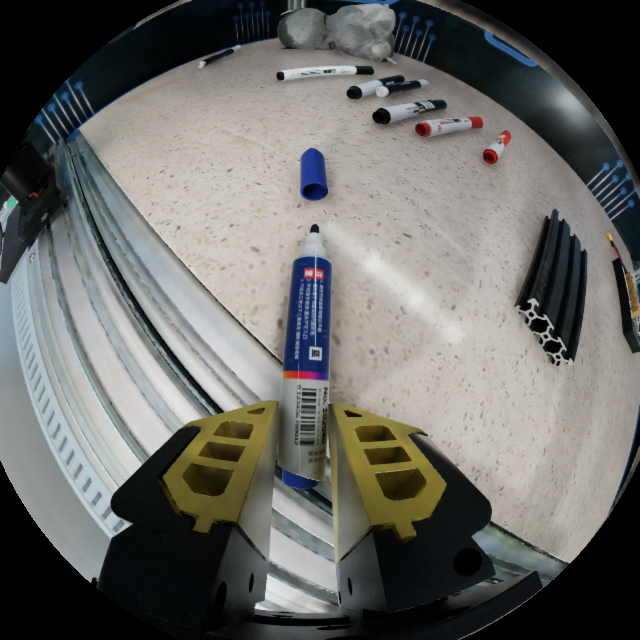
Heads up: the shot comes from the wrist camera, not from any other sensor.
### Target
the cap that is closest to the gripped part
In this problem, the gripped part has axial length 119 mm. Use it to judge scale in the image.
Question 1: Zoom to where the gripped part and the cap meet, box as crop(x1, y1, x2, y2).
crop(220, 140, 370, 290)
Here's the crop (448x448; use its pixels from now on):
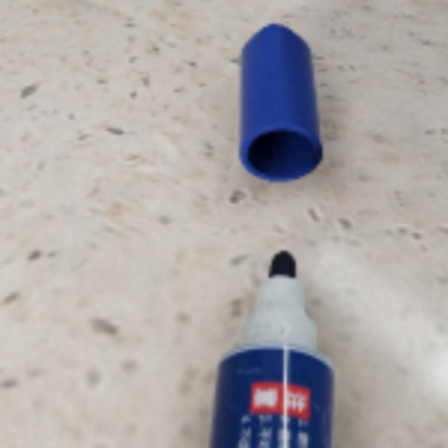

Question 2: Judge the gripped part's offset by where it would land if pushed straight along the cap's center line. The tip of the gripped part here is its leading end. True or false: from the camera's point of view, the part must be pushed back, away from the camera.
False

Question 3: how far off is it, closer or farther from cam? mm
farther, 2.0 mm

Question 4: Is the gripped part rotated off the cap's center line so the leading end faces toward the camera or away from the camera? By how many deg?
0°

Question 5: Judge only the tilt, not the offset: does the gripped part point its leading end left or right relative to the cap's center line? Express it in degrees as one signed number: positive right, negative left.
+6

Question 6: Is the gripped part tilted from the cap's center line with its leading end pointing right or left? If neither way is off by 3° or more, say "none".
Right

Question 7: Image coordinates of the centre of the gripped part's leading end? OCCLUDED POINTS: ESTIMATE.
(284, 252)

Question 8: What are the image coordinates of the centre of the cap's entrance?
(281, 154)

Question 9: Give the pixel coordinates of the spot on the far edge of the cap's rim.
(282, 177)

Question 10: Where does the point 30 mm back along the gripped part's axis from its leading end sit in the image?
(273, 407)

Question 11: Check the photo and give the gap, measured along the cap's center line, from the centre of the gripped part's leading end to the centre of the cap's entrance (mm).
22.7 mm

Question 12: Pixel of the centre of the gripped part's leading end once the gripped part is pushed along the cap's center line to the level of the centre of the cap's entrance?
(279, 161)

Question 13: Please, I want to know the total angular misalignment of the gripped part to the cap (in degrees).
6°
